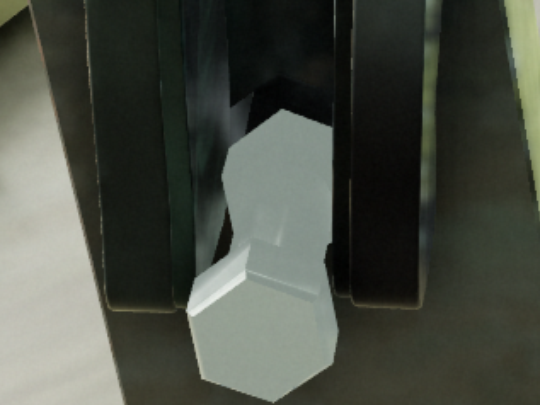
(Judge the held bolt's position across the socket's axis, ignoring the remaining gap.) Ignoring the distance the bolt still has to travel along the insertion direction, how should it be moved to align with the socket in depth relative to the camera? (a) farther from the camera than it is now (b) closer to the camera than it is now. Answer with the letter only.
b
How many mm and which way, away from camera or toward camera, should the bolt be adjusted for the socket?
1.9 mm toward the camera.
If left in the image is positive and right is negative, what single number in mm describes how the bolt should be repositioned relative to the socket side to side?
+0.7 mm
